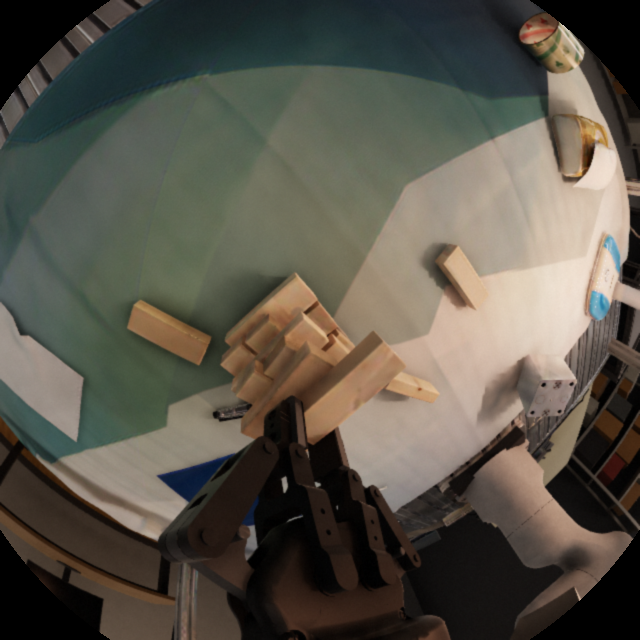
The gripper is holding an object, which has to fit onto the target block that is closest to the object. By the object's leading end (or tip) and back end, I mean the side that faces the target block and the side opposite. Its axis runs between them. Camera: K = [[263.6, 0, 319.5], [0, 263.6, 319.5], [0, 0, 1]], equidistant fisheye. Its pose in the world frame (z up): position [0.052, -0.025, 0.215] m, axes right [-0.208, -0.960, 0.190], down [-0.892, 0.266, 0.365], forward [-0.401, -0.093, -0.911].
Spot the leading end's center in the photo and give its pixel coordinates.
(338, 385)
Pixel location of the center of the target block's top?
(322, 422)
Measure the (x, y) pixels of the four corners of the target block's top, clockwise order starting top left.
(271, 446), (351, 374), (376, 393), (299, 458)
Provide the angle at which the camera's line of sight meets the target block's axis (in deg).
45
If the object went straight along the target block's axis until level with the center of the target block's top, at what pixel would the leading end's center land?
(338, 384)
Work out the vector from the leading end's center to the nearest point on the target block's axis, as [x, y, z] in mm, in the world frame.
[-27.4, 15.5, 0.0]
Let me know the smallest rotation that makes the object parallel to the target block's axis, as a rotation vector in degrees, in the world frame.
[0, 0, 0]
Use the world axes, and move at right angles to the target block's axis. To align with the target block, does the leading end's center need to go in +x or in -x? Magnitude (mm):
27.4 mm -x
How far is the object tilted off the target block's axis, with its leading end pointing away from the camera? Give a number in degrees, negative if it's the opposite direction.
0
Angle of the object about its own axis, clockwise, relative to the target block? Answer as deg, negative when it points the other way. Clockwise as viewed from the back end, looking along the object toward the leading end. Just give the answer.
+2
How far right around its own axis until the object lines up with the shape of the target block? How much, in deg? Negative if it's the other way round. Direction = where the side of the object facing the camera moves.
-2
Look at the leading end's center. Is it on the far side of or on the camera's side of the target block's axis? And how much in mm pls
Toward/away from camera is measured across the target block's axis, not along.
26.4 mm to the camera's side
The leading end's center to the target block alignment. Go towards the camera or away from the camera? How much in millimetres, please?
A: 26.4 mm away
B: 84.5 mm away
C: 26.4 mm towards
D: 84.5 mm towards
A
